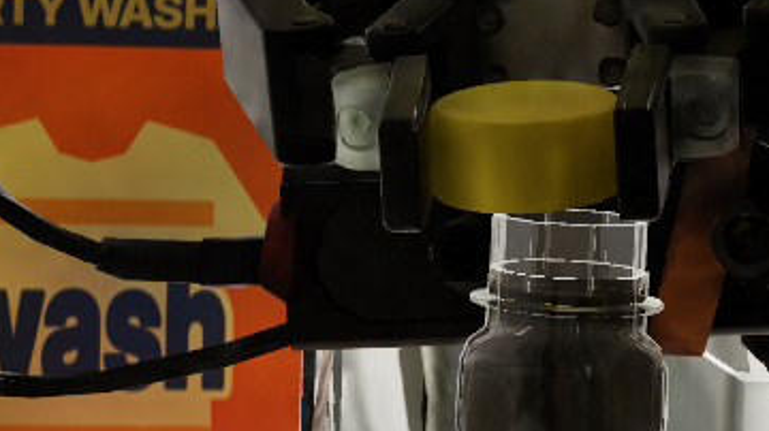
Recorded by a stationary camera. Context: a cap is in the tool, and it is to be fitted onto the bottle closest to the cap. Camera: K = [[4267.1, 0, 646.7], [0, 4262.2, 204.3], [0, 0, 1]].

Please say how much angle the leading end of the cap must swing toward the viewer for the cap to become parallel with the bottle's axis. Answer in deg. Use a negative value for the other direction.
9

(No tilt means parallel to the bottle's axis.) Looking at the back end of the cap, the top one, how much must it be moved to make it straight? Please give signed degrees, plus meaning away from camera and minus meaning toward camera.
+9°

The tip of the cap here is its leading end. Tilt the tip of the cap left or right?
Left

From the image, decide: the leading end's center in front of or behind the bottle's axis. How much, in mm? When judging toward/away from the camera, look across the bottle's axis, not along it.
Unclear from this view: probably between 7.0 mm in front and 9.0 mm behind. I'd look again from closer, or from another side.
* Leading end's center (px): (529, 188)
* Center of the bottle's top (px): (570, 216)
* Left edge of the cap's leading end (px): (432, 193)
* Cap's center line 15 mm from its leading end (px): (524, 107)
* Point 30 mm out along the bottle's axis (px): (577, 49)
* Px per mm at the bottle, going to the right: 5.6
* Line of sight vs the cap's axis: 75°
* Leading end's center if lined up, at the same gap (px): (571, 188)
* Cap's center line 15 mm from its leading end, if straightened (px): (532, 105)
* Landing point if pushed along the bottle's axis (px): (528, 216)
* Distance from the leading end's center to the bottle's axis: 8.2 mm
